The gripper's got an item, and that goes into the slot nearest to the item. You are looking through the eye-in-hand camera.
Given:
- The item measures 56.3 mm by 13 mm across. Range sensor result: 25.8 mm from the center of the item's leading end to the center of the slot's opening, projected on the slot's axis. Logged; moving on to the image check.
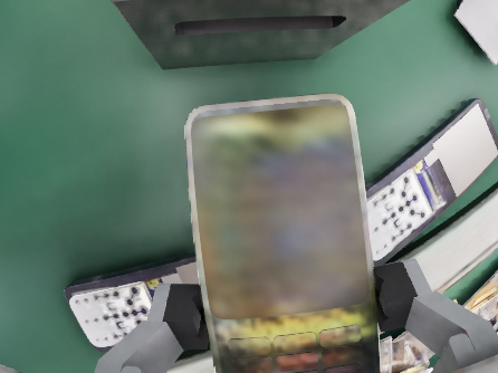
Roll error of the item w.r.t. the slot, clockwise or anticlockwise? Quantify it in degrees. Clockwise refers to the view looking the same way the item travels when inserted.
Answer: Anticlockwise, 10 degrees

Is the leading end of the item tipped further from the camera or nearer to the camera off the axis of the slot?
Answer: Further

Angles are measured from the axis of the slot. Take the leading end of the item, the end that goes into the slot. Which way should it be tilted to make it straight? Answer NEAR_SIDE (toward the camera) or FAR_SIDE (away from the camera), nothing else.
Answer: NEAR_SIDE

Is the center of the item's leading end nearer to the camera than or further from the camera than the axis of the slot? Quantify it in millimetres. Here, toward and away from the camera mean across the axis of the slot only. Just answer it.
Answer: Further, 3 mm

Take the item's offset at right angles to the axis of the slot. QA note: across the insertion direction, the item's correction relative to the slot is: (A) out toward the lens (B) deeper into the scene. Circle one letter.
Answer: A

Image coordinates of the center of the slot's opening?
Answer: (261, 24)

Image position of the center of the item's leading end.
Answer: (267, 100)

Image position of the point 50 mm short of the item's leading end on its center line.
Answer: (283, 251)

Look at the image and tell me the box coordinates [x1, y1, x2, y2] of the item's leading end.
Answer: [191, 89, 342, 111]

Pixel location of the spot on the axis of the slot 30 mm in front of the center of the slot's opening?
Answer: (269, 112)

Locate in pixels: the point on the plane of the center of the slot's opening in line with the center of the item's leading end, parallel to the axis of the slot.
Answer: (260, 26)

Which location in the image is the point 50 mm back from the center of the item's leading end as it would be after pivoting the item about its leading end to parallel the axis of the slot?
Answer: (282, 243)

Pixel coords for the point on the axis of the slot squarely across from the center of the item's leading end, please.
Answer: (268, 100)
